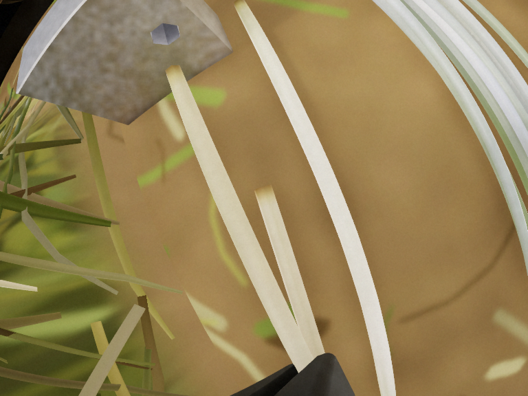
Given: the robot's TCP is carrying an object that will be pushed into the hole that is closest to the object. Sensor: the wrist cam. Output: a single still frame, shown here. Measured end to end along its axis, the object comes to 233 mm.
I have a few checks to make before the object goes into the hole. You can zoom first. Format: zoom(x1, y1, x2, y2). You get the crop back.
zoom(50, 0, 230, 180)
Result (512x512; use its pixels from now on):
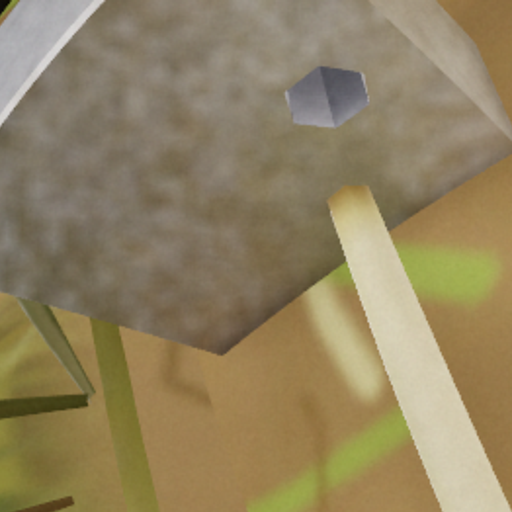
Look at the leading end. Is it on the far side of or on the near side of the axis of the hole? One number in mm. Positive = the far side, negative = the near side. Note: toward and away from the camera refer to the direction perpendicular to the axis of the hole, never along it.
+2
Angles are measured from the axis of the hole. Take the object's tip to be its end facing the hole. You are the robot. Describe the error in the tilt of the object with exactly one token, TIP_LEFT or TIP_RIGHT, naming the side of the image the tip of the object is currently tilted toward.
TIP_LEFT
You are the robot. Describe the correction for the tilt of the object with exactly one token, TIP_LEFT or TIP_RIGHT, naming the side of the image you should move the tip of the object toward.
TIP_RIGHT
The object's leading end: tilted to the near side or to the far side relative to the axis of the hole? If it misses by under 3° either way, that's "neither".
neither
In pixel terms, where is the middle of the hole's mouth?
(328, 98)
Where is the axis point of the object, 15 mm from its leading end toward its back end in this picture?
(407, 337)
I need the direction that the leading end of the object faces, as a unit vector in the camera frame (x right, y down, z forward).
[-0.44, -0.89, 0.11]
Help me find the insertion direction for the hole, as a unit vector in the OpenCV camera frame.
[-0.35, -0.93, 0.15]
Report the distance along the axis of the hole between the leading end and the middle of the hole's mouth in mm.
11 mm
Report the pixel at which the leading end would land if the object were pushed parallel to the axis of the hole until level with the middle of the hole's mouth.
(327, 114)
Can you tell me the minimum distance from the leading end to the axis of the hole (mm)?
2 mm
